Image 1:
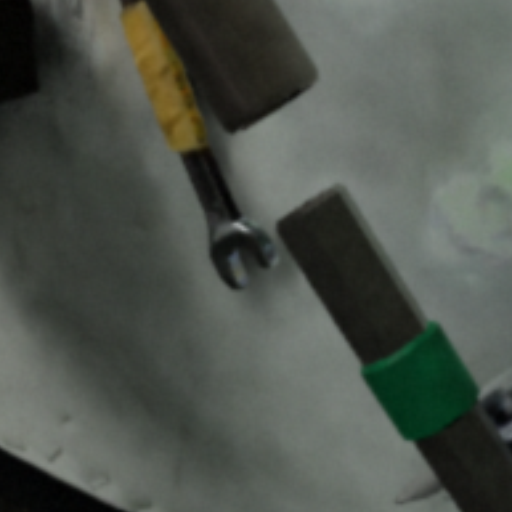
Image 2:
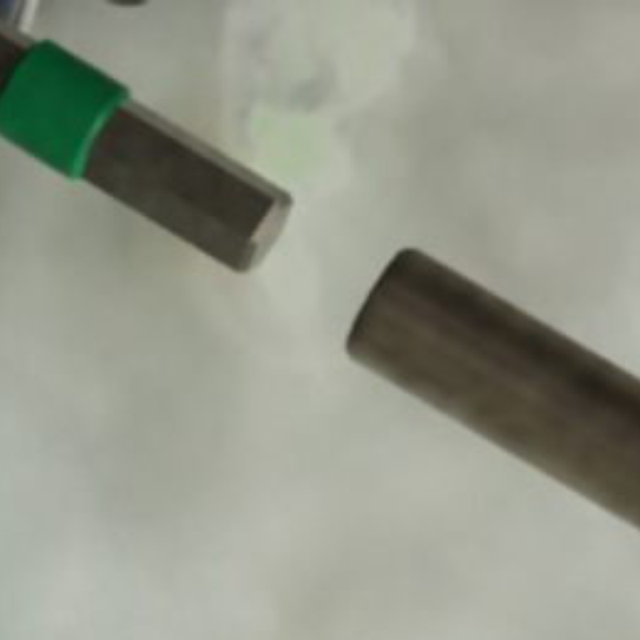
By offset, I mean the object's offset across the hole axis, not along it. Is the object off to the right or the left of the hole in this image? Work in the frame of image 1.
The left
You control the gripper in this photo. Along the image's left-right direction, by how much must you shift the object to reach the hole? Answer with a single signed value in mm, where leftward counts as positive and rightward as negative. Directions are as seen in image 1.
-2.7 mm
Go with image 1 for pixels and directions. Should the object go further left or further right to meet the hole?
right
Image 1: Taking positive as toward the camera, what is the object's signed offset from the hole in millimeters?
+4.8 mm
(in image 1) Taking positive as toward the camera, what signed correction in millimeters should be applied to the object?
-4.8 mm
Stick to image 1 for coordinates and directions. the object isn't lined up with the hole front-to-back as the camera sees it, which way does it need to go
back, away from the camera
